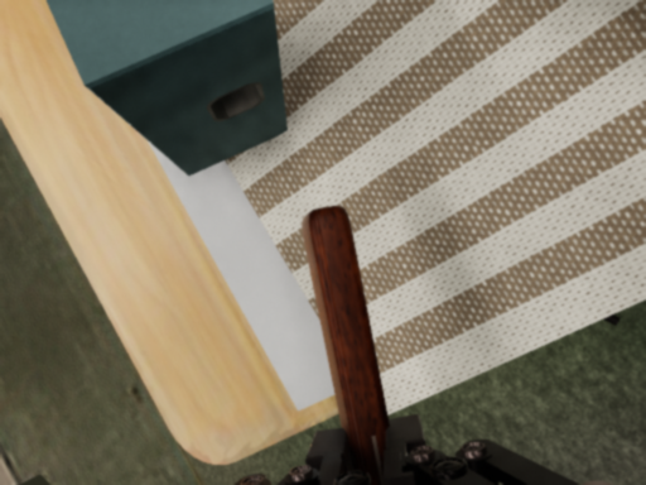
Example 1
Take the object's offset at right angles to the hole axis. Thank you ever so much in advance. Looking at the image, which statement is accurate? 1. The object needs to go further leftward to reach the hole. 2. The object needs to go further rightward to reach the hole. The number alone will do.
1
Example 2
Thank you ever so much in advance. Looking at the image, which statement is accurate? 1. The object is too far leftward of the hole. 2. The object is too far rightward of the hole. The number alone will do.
2
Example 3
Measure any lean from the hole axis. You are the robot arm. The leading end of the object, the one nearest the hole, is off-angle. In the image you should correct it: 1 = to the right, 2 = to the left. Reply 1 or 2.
2
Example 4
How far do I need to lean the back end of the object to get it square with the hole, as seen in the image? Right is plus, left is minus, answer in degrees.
14°
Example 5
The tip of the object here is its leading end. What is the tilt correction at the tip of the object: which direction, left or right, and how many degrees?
Left, 14°
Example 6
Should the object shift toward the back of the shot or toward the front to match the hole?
Toward the back
